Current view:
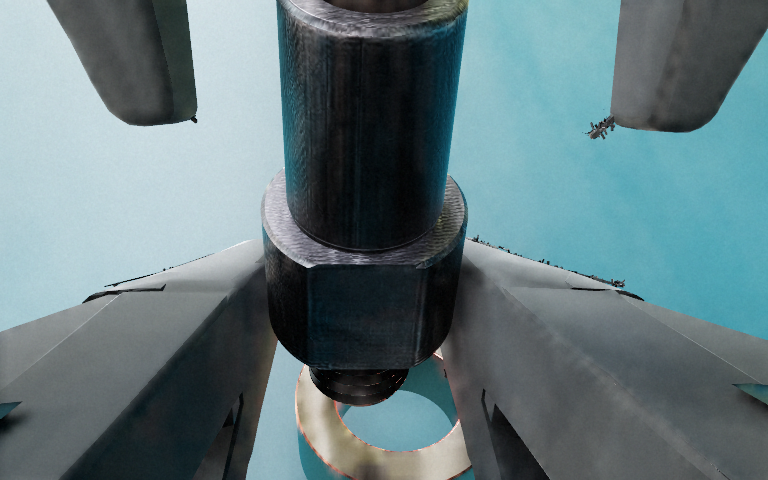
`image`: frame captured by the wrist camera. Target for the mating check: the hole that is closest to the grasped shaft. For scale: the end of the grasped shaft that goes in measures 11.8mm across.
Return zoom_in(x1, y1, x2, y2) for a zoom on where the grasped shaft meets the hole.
zoom_in(200, 60, 620, 480)
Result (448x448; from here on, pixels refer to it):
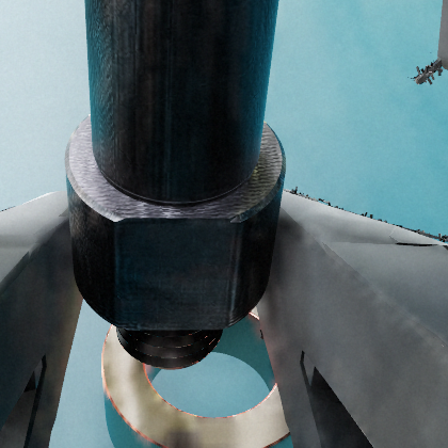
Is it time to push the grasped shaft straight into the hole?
No. Move the grasped shaft 5 mm to the right and 2 mm toward the viewer. Then push it straight in.
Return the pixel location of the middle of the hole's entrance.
x=212, y=356
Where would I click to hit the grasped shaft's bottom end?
x=167, y=332
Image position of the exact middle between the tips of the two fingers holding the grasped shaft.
x=169, y=232
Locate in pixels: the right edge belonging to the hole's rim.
x=281, y=358
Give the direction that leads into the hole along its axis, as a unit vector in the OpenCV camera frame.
[-0.03, 0.72, 0.70]
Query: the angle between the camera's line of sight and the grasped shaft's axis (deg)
37
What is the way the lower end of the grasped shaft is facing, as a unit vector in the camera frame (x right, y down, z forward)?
[-0.05, 0.73, 0.68]
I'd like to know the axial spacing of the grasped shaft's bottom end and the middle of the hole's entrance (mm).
2
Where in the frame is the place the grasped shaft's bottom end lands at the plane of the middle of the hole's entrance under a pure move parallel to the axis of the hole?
x=167, y=343
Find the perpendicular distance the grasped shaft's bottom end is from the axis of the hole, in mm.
5
